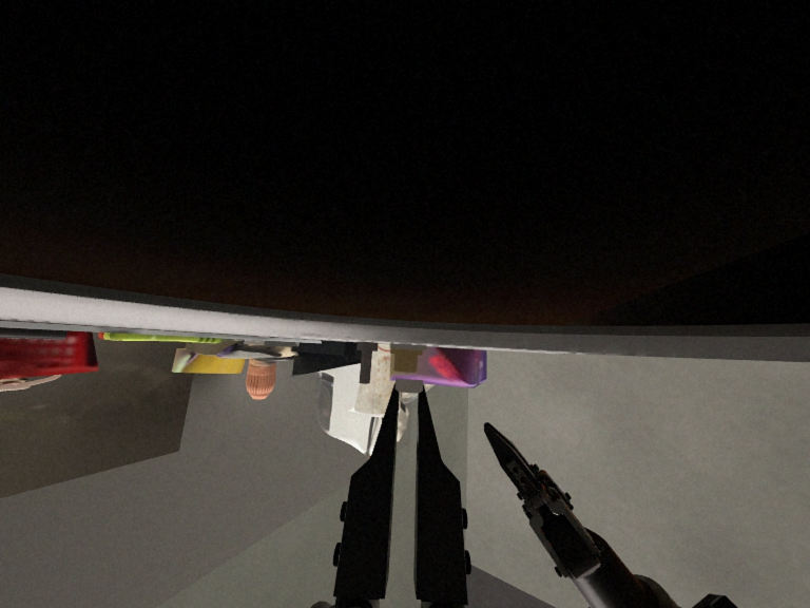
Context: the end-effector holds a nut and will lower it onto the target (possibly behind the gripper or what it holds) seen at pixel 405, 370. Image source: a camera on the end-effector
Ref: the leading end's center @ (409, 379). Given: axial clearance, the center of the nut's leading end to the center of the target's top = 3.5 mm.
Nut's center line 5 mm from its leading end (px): (408, 392)
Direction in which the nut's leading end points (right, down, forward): [0.05, -0.95, 0.30]
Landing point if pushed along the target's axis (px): (409, 371)
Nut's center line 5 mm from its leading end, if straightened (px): (408, 392)
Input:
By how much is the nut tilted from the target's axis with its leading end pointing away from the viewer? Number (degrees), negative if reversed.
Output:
8
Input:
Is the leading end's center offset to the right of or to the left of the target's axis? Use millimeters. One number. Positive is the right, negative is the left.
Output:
1.9
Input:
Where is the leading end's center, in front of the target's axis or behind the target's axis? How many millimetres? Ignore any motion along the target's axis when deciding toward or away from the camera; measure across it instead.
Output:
Can't tell exactly from this view: probably between 16.0 mm in front and 4.0 mm behind. I'd look again from closer, or from another side.
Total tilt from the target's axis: 8°
